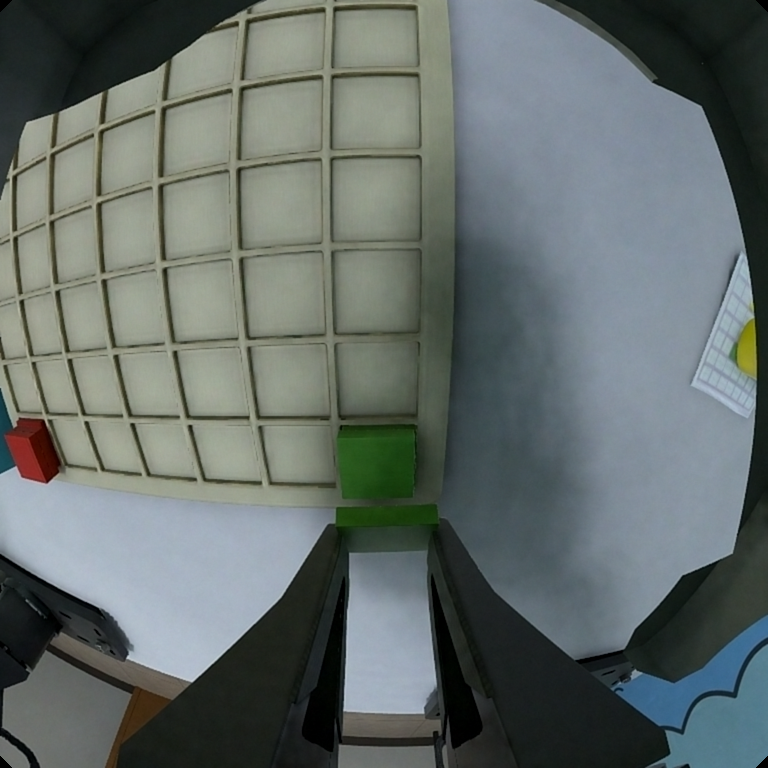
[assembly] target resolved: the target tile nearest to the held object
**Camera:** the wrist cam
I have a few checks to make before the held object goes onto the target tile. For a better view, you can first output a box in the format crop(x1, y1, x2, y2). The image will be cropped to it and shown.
crop(250, 390, 470, 610)
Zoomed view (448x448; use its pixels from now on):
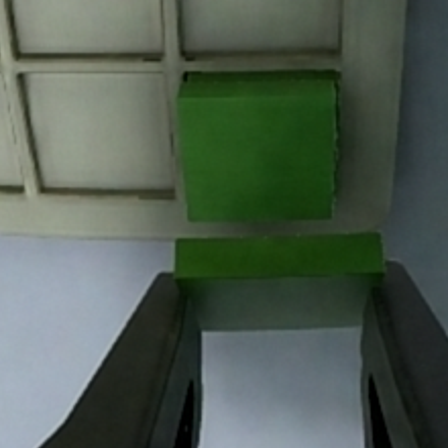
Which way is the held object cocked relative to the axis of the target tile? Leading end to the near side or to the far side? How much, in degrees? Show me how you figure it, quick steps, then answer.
If it were straight, the held object would be seen about 43° from end-on
It's seen about 71° from end-on
Its back end leans 71 - 43 = 28° to the far side, so its leading end points to the near side
=> Near side, 28 degrees
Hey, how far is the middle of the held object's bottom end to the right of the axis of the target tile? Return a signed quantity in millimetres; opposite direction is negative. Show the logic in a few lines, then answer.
Leading end at (278, 269), target tile at (258, 163)
Gap along the axis ≈ 25.8 mm
Pushed straight on, it lands at (275, 163)
Its miss has a component of 17.3 px right
Scale that way ≈ 6.13 px/mm
Offset = 17.3 / 6.13 = 2.8 mm
=> 2.8
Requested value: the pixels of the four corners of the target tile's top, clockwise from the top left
(174, 97), (337, 93), (333, 220), (186, 223)
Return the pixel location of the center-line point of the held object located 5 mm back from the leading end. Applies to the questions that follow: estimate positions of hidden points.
(279, 304)
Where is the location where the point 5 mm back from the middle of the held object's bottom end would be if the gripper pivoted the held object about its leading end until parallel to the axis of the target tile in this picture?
(279, 295)
